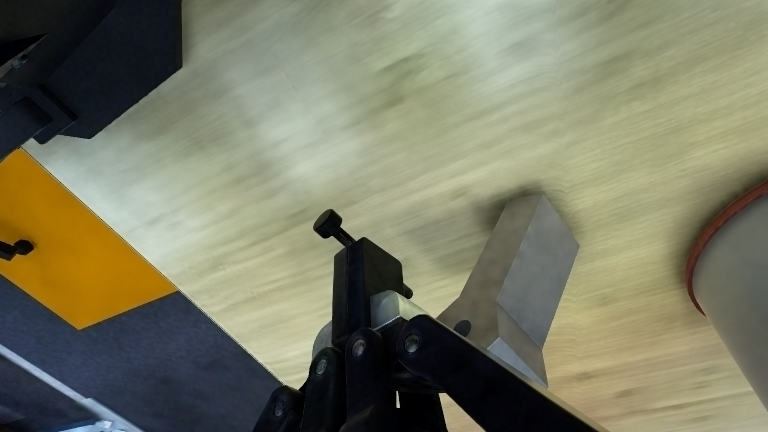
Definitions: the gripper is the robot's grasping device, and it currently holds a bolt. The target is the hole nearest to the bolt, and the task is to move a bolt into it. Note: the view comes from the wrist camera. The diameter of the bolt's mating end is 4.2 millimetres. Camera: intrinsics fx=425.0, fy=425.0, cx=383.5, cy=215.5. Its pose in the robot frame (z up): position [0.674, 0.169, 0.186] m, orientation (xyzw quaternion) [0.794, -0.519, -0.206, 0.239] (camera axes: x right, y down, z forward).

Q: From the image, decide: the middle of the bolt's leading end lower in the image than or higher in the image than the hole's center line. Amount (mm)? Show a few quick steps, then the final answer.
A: Leading end at (410, 295), hole at (461, 329)
Gap along the axis ≈ 31.3 mm
Pushed straight in, it lands at (455, 338)
Its miss has a component of 11.0 px toward the bottom of the picture
Scale that way ≈ 2.4 px/mm
Offset = 11.0 / 2.4 = 4.6 mm
=> lower, 4.6 mm
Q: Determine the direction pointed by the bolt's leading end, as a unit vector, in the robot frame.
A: [-0.44, -0.90, 0.01]
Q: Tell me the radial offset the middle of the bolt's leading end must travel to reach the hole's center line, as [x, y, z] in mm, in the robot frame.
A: [2.9, -1.6, -3.3]
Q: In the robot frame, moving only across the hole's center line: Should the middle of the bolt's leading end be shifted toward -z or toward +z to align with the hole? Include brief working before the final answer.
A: Move toward the bottom of the picture ≈ -4.6 mm, along [-0.74, 0.40, 0.54]
Move away from the viewer ≈ 0.9 mm, along [-0.48, 0.26, -0.84]
z: -4.6 × 0.54 + 0.9 × -0.84 = -3.2 mm
=> -z
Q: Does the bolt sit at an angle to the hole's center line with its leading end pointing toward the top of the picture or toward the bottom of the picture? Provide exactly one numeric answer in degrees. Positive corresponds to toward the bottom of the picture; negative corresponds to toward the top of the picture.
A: -2
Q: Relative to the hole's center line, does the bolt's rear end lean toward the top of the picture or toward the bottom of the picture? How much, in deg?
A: down, 2°
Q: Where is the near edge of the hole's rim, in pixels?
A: (467, 335)
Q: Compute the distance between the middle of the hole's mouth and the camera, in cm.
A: 18.8 cm
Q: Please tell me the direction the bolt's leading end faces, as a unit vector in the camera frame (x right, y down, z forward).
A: [0.67, 0.63, 0.39]
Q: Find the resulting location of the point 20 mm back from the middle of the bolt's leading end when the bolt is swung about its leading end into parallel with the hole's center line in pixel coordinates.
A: (377, 264)
